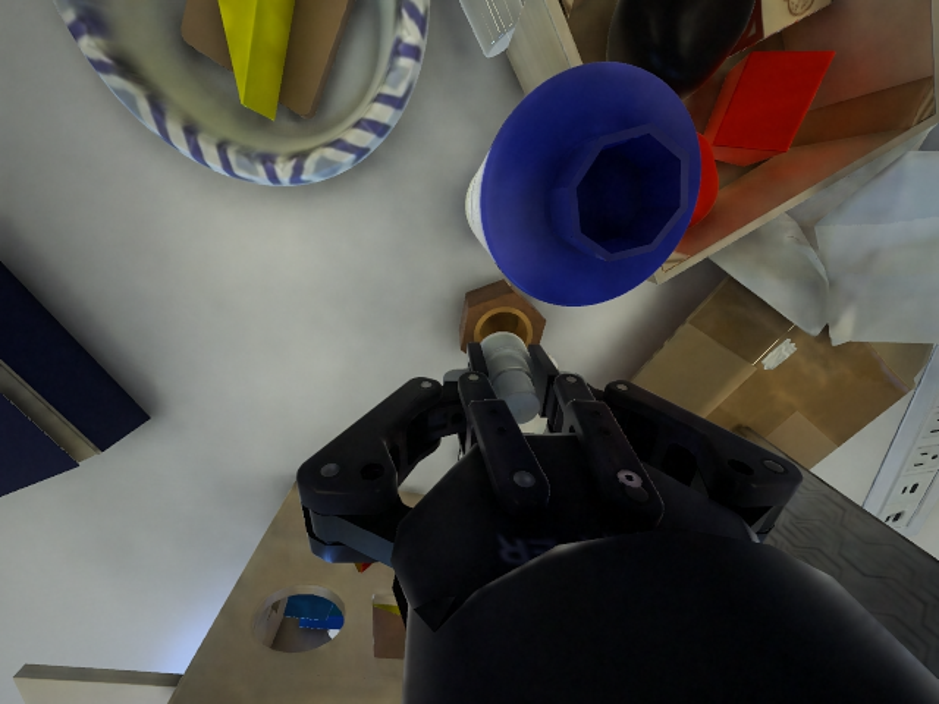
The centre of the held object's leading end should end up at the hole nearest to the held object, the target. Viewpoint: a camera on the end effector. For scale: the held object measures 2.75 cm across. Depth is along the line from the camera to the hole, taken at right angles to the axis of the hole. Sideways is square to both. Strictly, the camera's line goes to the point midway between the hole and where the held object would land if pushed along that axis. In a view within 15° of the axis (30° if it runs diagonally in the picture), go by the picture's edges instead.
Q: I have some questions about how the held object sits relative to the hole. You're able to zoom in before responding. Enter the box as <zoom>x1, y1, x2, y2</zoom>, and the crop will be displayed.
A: <zoom>420, 280, 570, 430</zoom>
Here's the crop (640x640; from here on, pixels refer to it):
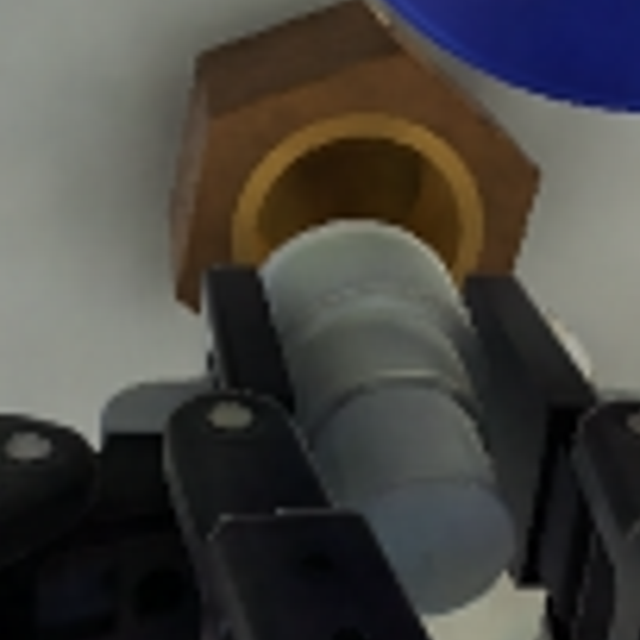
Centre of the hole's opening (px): [357, 237]
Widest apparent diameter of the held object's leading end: 220 px
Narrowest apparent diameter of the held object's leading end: 192 px
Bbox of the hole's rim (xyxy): [253, 136, 461, 333]
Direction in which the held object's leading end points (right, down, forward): [-0.07, -0.45, 0.89]
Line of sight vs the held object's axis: 28.8°
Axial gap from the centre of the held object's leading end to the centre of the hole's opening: 20.8 mm
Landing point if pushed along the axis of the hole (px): [326, 260]
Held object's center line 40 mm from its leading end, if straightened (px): [405, 482]
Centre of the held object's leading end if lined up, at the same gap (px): [382, 295]
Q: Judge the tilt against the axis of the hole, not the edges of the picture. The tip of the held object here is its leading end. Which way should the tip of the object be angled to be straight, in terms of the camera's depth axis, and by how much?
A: Away from the camera, 3.6°
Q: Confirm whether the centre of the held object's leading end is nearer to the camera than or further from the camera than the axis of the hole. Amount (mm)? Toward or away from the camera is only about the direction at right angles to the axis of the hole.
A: Further, 1.5 mm
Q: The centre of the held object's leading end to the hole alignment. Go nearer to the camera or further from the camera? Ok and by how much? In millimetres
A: Nearer, 1.5 mm
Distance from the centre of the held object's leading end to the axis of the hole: 5.3 mm
